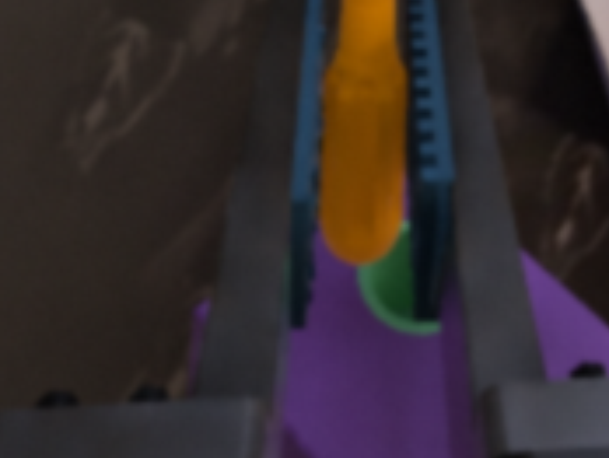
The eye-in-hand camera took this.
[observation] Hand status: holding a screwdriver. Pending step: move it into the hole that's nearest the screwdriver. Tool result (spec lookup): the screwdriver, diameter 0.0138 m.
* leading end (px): (360, 245)
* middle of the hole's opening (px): (418, 274)
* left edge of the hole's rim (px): (370, 265)
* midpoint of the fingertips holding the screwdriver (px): (366, 43)
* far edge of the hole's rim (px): (424, 231)
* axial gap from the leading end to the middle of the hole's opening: 12 mm
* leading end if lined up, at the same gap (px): (427, 227)
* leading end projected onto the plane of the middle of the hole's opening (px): (353, 292)
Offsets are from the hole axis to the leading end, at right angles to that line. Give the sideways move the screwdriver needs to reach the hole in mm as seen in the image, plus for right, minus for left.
+11 mm
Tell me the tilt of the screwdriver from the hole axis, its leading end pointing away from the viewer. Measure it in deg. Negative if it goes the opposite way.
-5.6
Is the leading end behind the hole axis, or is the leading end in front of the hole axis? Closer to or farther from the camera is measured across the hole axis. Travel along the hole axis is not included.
in front
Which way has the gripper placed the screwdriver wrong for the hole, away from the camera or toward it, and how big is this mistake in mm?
Toward the camera, 6 mm.
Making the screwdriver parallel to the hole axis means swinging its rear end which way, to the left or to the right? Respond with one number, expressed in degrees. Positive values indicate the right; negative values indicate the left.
5.7
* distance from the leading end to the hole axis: 12 mm
